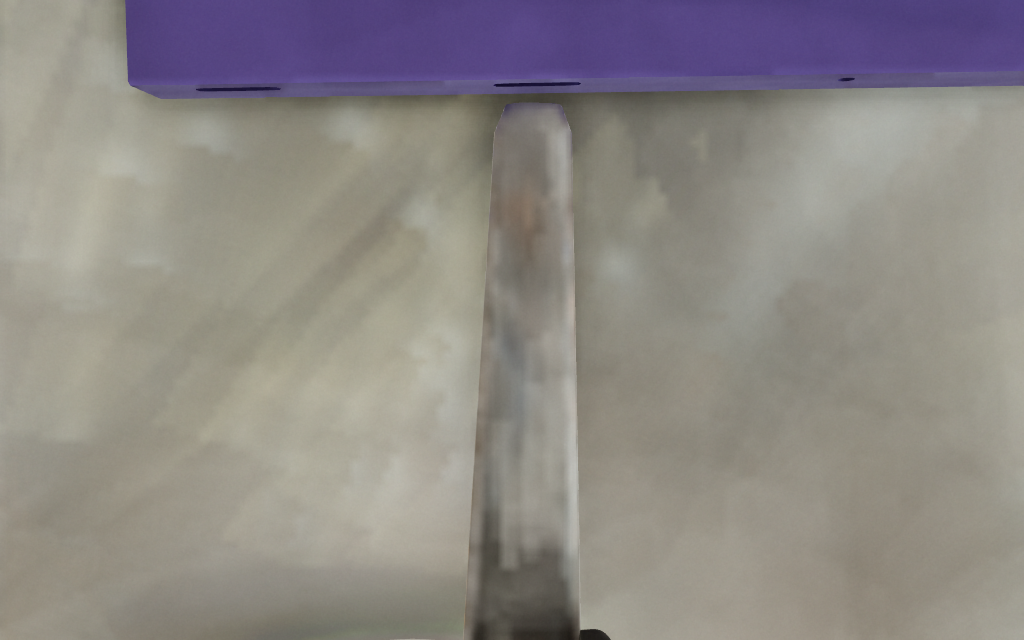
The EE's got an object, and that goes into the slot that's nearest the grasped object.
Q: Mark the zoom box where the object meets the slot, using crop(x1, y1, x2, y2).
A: crop(320, 20, 660, 360)
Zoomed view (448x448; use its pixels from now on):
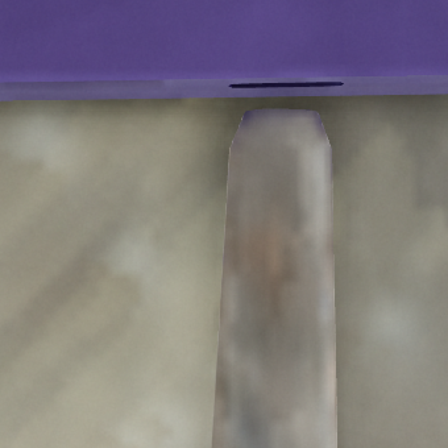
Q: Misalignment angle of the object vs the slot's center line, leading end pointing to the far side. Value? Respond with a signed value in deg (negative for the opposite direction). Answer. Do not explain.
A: 11
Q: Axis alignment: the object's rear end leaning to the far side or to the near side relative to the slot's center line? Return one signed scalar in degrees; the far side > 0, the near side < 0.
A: -11
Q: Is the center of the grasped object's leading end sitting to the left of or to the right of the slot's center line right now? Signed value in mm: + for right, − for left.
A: -1
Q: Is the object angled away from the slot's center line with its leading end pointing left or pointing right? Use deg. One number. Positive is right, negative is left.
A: 1
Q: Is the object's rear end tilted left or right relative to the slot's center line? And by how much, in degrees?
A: 1 degree left
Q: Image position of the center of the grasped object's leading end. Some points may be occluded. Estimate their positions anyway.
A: (281, 111)
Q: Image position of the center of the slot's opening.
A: (286, 85)
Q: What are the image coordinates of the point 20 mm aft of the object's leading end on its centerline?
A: (277, 293)
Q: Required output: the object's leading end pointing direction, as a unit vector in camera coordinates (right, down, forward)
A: [0.02, -0.99, 0.13]
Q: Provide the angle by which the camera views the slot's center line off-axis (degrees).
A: 78
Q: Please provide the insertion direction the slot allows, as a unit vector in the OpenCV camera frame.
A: [-0.01, -1.00, -0.06]
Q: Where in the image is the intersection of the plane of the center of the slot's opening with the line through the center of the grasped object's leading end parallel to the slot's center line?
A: (281, 88)
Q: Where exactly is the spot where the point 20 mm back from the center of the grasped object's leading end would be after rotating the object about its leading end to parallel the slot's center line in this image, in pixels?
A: (282, 297)
